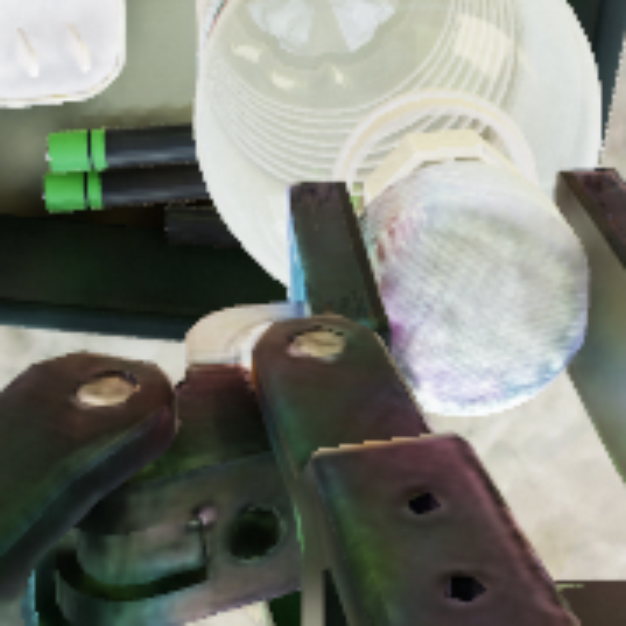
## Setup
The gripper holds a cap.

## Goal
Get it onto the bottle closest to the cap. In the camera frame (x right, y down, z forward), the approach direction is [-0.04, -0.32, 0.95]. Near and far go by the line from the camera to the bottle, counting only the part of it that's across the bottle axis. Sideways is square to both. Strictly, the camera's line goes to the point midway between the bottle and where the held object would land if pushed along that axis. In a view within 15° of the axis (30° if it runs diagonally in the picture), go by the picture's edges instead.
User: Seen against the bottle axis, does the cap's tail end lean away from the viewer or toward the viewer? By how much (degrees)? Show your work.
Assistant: Leading end at (455, 273)
10 mm back along its center line: (473, 308)
If it were straight, that would be at (471, 306)
The difference has a component of 2.1 px away from the viewer
At about 8.58 px/mm, that's 2.1 / 8.58 = 0.2 mm
Its tail end leans asin(0.2 / 10) = 1° that way, so its leading end points toward the viewer
Answer: away, 1°
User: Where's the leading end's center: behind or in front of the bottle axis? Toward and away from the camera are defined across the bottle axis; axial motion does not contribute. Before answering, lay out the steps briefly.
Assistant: Leading end at (455, 273), bottle at (451, 223)
Gap along the axis ≈ 20.0 mm
Pushed straight on, it lands at (428, 217)
Its miss has a component of 16.6 px toward the viewer
Scale that way ≈ 7.38 px/mm
Offset = 16.6 / 7.38 = 2.2 mm
Answer: in front
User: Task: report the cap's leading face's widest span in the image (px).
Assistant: 238 px
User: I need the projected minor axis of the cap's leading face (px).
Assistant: 215 px
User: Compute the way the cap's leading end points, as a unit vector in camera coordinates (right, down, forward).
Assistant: [-0.06, -0.33, 0.94]
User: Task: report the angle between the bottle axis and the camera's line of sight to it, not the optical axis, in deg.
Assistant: 21°
